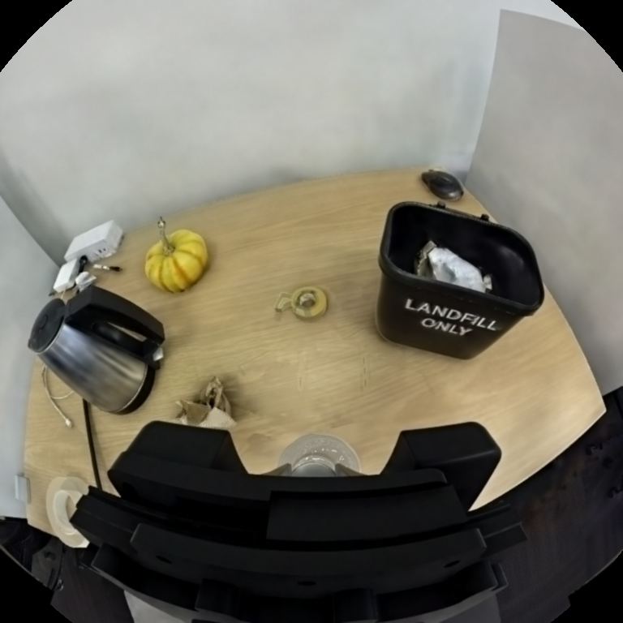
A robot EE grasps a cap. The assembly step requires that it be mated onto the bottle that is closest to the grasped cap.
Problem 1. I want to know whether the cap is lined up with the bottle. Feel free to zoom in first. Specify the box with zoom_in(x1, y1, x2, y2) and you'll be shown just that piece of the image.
zoom_in(260, 420, 360, 520)
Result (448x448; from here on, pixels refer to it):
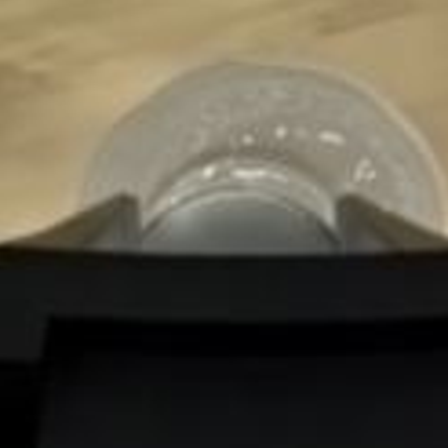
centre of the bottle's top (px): (238,254)
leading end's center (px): (236,294)
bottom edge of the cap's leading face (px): (236,401)
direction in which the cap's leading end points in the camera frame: [0.01, 0.53, 0.85]
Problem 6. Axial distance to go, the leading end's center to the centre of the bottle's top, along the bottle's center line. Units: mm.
Can't tell exactly from nearly end-on: probably 0 to 10 mm. A side view would help.
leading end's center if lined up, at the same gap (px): (236,255)
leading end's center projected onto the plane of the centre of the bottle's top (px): (238,292)
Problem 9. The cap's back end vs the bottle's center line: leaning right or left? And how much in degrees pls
Unclear from this view: probably between 30.0° left and 12.0° right. I'd look again from closer, or from another side.
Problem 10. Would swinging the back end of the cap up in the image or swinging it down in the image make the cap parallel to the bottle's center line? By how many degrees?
Unclear from this view: somewhere between 7.0° up and 34.0° down. A closer look or another angle would help.
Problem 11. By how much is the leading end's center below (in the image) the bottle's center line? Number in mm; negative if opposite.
5
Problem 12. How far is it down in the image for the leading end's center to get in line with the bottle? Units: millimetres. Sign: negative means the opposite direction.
-5
